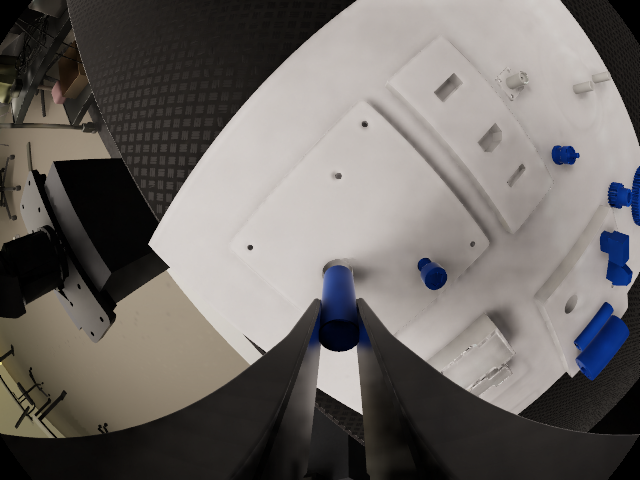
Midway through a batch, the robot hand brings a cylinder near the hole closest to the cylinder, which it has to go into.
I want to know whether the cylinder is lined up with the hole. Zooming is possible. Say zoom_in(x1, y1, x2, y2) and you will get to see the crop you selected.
zoom_in(280, 220, 400, 340)
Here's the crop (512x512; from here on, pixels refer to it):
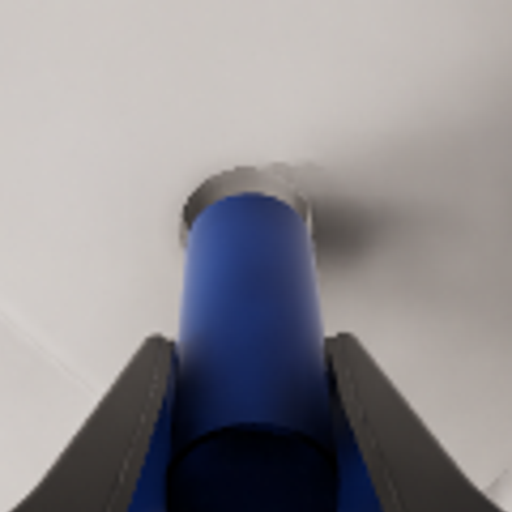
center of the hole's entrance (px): [245, 230]
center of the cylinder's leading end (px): [249, 249]
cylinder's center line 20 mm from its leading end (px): [250, 330]
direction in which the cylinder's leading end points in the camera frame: [0.06, -0.31, 0.95]
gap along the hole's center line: 5.0 mm
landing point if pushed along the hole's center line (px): [249, 233]

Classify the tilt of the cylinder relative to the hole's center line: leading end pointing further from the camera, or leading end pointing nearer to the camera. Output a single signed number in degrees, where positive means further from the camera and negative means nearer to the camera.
-3

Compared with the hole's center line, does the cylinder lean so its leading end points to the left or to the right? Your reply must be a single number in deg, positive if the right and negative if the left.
0
